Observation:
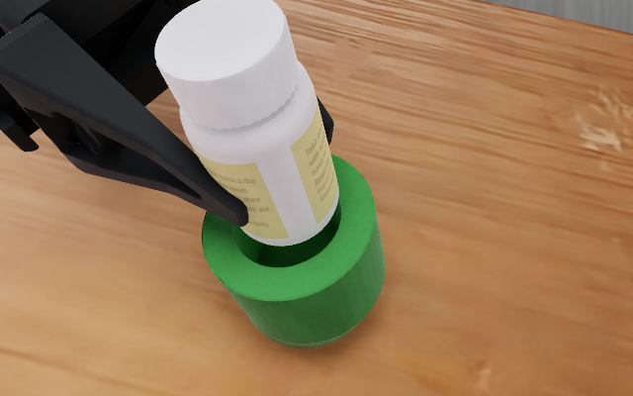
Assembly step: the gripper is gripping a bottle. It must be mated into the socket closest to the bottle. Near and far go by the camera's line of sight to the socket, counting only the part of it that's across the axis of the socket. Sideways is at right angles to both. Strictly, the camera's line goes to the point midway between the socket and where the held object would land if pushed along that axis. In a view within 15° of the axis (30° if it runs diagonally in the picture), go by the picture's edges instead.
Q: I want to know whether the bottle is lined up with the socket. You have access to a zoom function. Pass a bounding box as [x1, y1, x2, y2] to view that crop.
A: [50, 10, 420, 380]
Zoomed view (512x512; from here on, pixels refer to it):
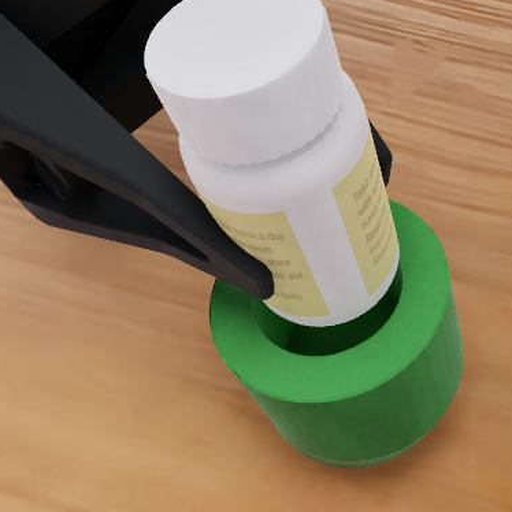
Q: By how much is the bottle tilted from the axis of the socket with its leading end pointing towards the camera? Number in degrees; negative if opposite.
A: -1
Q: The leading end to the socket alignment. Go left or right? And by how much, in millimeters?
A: Left, 2.7 mm
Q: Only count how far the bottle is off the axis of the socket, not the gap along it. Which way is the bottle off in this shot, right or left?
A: It's off to the right.
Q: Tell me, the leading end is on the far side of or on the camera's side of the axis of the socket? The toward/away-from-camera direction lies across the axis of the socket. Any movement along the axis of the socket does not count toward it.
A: Far side
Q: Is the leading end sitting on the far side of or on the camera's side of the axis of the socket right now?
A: Far side
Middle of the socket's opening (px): (325, 286)
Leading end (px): (329, 267)
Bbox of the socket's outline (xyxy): [251, 224, 402, 356]
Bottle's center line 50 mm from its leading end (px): (273, 132)
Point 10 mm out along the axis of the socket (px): (316, 264)
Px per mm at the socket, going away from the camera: 3.2
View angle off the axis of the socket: 36 degrees
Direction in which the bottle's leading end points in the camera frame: [0.18, 0.55, 0.81]
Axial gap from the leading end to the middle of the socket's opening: 1.5 mm
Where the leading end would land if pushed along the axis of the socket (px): (330, 270)
